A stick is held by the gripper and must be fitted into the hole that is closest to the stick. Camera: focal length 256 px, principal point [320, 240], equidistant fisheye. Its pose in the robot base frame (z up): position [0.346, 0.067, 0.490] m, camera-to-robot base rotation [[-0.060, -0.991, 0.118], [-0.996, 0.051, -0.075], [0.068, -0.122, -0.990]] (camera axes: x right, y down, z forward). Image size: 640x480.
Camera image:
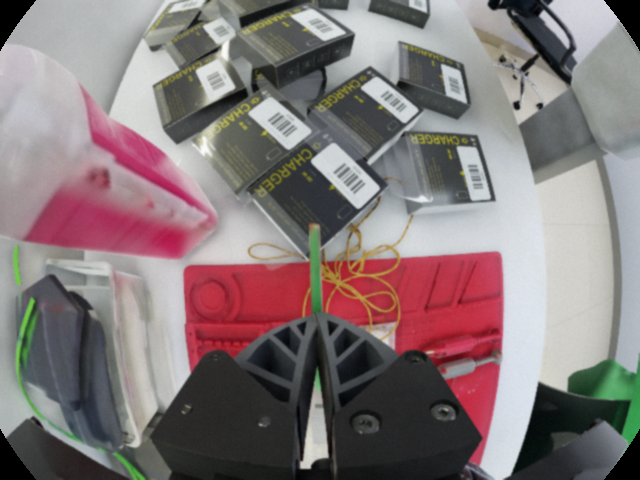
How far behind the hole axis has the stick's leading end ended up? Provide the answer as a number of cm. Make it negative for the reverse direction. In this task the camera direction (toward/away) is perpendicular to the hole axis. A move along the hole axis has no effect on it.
0.89

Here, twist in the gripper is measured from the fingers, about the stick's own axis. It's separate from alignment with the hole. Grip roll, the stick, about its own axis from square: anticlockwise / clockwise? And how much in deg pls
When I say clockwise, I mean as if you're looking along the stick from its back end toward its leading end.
Unclear from this view: somewhere between 19° clockwise and 9° anticlockwise. I'd look again from closer, or from another side.

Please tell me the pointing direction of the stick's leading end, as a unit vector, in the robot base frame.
[-0.80, -0.01, -0.60]

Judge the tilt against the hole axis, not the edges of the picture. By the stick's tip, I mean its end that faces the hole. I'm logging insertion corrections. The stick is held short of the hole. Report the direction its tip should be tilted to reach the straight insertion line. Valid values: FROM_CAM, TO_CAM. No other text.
TO_CAM

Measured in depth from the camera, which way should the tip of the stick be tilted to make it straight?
Toward the camera

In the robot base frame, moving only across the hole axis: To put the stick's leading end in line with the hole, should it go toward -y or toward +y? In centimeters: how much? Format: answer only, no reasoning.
0.05 cm +y

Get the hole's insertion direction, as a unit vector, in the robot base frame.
[-0.85, 0.00, -0.53]

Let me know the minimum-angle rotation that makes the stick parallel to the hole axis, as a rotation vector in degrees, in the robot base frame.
[0, 5, -1]

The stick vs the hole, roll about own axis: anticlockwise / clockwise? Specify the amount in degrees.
Hard to tell from this view: probably between 20° clockwise and 8° anticlockwise. I'd look again from closer, or from another side.

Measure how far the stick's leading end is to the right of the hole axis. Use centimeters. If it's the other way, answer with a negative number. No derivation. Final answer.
-0.01
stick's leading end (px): [320, 390]
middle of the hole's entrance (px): [320, 406]
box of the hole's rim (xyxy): [314, 403, 326, 408]
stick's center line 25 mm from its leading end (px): [319, 373]
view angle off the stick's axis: 26°
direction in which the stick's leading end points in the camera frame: [0.02, 0.86, 0.50]
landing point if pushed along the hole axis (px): [320, 395]
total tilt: 5°
